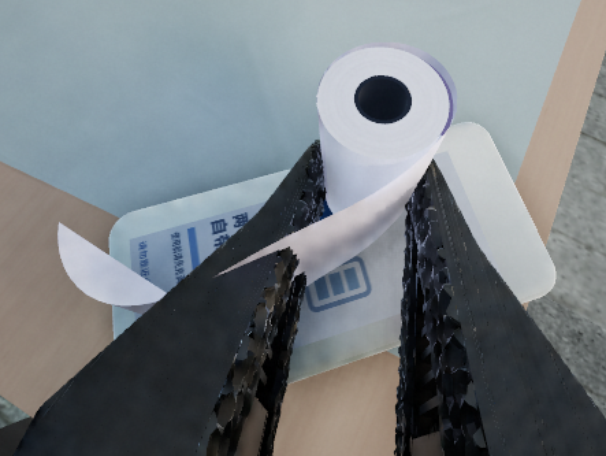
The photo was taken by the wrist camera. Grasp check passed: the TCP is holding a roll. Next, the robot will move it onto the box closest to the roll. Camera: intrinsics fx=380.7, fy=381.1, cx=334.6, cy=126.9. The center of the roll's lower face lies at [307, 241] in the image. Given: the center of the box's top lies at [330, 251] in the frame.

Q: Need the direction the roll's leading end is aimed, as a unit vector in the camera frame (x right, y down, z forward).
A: [0.01, 0.47, 0.88]

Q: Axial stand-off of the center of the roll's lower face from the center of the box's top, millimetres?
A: Hard to tell when looking along the axis: about 6 to 21 mm. A look from the side would help.

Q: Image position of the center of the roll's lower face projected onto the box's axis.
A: [331, 246]

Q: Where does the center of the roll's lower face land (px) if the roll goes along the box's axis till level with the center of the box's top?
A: [309, 246]

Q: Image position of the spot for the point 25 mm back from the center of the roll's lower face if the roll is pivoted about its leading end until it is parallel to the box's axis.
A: [303, 227]

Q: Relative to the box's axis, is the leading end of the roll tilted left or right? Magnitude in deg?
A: 1° right

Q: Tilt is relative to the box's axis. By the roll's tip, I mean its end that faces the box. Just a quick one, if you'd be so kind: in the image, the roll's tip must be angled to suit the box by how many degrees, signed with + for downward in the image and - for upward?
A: -4°

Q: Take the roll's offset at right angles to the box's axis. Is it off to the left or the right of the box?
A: left

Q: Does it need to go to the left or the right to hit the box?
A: right

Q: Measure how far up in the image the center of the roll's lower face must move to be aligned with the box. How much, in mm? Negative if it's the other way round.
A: -1.6

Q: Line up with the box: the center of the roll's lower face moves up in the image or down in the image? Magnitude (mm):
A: 1.6 mm down
